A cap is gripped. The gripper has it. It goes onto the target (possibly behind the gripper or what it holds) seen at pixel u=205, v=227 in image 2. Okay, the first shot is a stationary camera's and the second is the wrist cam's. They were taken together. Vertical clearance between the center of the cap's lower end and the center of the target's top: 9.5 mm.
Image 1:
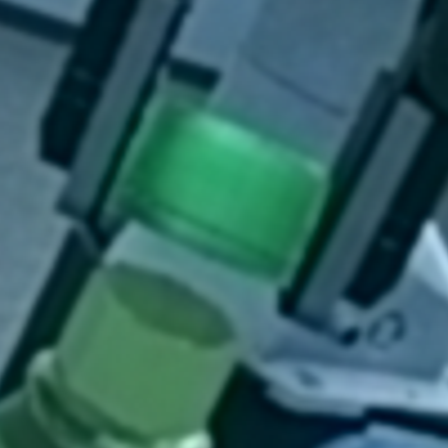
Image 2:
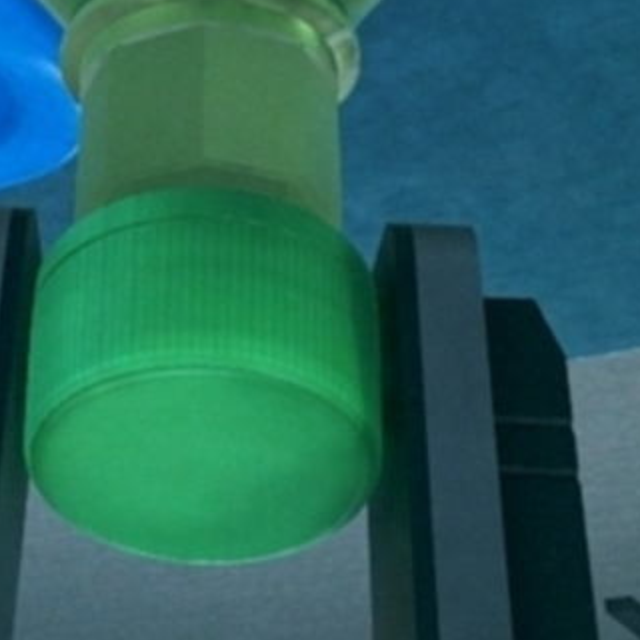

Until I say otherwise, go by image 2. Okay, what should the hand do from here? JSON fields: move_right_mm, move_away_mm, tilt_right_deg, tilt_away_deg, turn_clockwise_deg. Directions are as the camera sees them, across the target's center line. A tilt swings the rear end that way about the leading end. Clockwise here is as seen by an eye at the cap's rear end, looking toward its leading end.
{"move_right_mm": 0.1, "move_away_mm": 2.9, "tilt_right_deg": 0, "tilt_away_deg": 15, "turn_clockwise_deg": 0}
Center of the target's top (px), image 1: (168, 306)
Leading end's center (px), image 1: (195, 245)
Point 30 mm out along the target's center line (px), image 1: (253, 131)
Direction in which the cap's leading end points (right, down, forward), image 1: [-0.42, 0.91, -0.07]
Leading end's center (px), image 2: (203, 305)
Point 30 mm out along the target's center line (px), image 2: (202, 537)
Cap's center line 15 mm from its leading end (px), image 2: (200, 442)
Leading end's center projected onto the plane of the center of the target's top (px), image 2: (204, 212)
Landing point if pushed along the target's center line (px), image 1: (169, 299)
